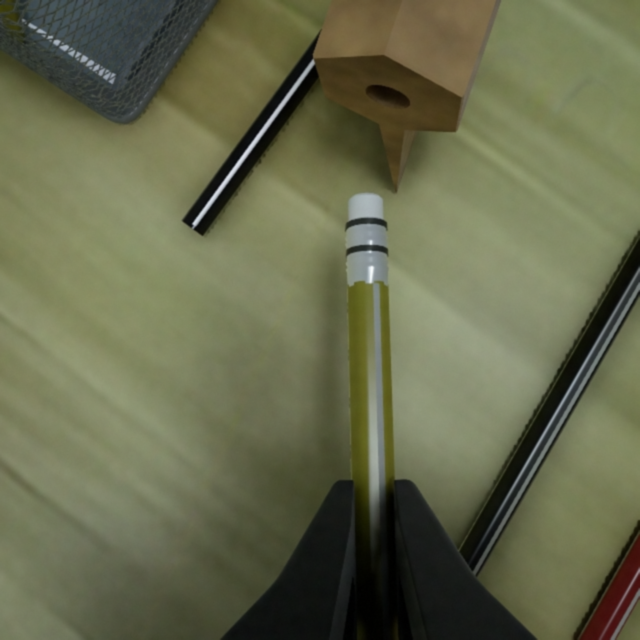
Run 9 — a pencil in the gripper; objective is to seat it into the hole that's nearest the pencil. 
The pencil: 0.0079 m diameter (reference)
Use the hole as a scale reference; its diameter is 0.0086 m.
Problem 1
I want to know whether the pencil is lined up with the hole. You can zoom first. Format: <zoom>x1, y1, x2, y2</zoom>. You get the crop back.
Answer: <zoom>170, 0, 540, 370</zoom>
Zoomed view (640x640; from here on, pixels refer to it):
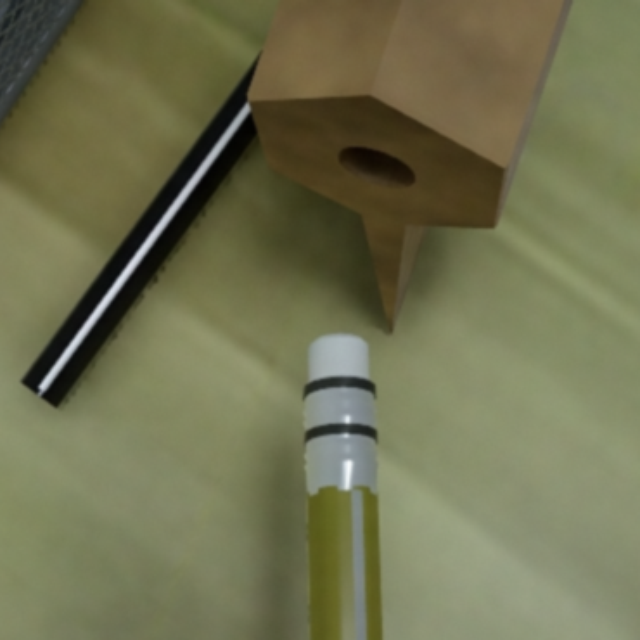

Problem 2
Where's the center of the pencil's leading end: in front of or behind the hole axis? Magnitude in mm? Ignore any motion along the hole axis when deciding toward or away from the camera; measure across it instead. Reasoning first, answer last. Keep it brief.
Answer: Leading end at (338, 342), hole at (376, 168)
Gap along the axis ≈ 17.8 mm
Pushed straight in, it lands at (389, 191)
Its miss has a component of 17.5 px away from the viewer
Scale that way ≈ 3.68 px/mm
Offset = 17.5 / 3.68 = 4.8 mm
So: Behind, 4.8 mm

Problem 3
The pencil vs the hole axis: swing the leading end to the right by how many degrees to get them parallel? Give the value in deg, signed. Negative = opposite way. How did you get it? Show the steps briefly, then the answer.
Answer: Leading end at (338, 342)
30 mm back along its center line: (345, 614)
If it were straight, that would be at (249, 601)
The difference has a component of 92.5 px to the right
At about 9.37 px/mm, that's 92.5 / 9.37 = 9.9 mm
Its tail end leans asin(9.9 / 30) = 19° that way, so its leading end points to the left
So: 19

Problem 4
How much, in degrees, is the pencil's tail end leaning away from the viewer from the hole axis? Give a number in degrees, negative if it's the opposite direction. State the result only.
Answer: -9
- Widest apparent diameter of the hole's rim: 81 px
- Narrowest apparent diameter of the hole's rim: 33 px
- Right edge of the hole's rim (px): (415, 181)
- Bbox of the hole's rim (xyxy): [338, 146, 415, 188]
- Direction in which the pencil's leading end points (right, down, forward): [-0.01, -0.98, 0.18]
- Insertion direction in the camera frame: [0.32, -0.95, 0.03]
